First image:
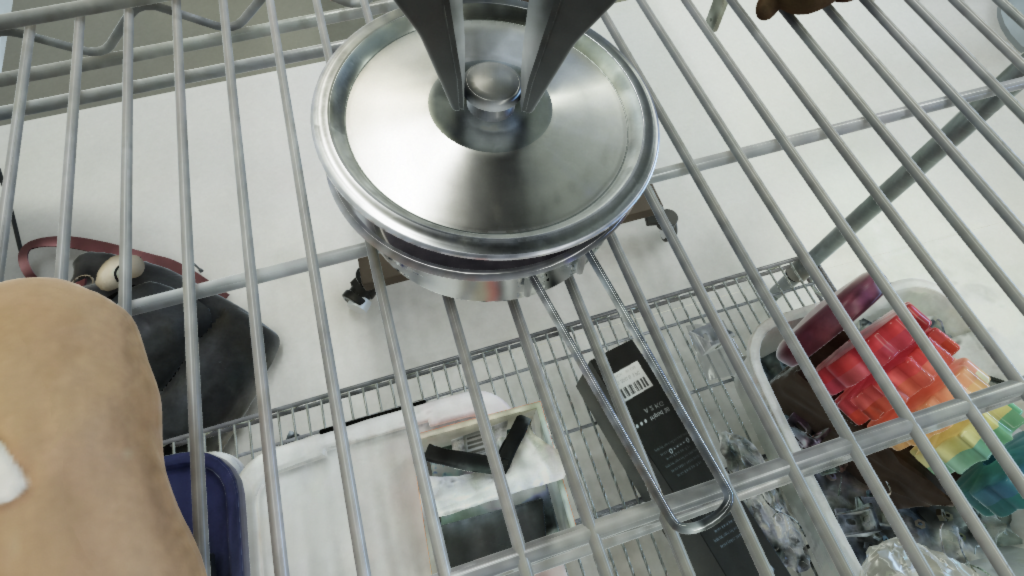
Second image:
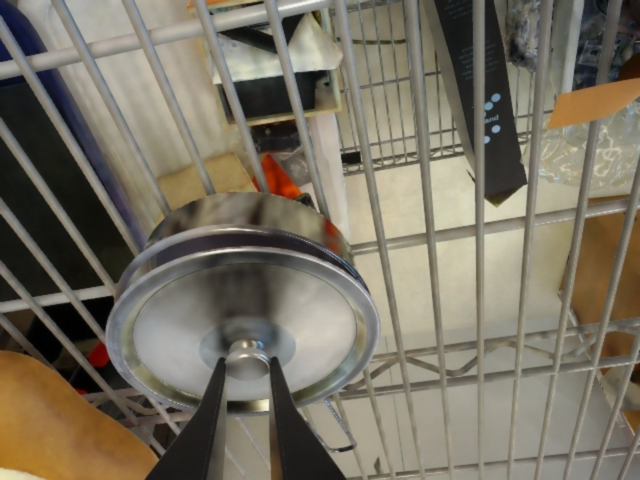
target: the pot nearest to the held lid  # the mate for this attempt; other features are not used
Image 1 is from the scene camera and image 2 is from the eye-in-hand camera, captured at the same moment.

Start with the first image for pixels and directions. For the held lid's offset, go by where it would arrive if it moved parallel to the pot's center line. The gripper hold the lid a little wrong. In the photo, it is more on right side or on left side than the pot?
Right side
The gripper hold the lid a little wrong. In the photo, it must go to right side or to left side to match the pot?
Left side
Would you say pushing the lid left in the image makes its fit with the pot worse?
No
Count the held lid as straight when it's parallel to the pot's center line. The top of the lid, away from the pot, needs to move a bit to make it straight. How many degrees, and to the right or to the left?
5° to the left
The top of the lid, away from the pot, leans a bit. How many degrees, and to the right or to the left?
5° to the right
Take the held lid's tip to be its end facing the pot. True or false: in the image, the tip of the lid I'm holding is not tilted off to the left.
False
